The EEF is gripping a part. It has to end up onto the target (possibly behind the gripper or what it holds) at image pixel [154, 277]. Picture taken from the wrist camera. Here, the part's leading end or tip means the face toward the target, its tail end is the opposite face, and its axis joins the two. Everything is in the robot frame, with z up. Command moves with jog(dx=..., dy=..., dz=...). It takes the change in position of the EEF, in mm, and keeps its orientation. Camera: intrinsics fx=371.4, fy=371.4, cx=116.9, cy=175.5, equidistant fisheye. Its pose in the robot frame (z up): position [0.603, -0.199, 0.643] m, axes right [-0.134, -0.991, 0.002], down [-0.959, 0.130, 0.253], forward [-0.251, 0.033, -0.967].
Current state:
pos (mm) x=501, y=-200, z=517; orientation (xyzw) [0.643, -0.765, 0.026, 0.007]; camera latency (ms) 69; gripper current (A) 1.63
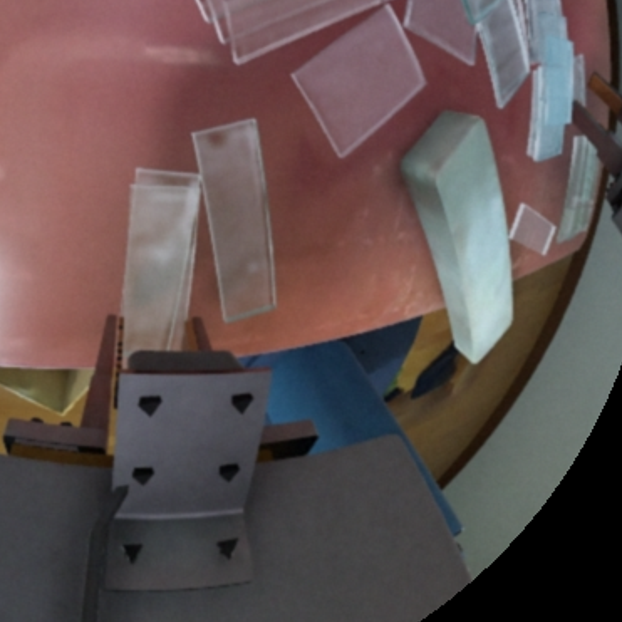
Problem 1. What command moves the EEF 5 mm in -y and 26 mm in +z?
jog(dx=0, dy=-5, dz=26)

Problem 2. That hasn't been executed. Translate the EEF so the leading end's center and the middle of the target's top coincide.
jog(dx=4, dy=0, dz=-8)
